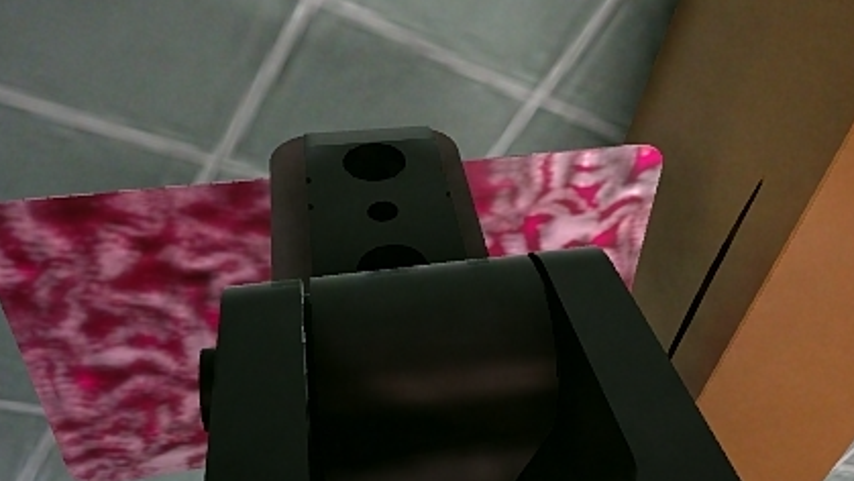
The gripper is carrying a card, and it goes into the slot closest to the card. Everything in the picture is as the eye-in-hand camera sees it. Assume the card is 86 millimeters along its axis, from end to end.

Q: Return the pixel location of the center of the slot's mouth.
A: (696, 301)

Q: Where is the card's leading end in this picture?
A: (633, 281)

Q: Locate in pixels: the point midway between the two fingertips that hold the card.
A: (370, 335)

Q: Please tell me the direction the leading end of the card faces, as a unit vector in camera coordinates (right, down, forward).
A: [0.95, -0.08, 0.30]

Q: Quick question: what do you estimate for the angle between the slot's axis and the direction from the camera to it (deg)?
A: 59.9

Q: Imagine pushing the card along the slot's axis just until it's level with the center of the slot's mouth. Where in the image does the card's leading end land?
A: (716, 282)

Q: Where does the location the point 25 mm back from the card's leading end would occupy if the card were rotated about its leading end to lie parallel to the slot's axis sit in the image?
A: (485, 278)

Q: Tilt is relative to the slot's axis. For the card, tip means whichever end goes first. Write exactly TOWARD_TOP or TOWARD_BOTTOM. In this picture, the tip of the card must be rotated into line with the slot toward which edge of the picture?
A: TOWARD_BOTTOM

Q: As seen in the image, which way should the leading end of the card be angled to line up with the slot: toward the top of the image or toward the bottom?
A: bottom

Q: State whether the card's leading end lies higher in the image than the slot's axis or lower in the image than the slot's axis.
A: Higher

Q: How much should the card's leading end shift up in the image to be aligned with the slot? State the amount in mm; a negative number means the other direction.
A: -3.3

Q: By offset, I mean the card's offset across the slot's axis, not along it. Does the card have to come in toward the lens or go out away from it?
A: out

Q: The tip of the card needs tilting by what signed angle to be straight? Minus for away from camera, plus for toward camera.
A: -4.7°

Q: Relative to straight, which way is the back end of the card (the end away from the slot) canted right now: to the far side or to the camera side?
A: Far side
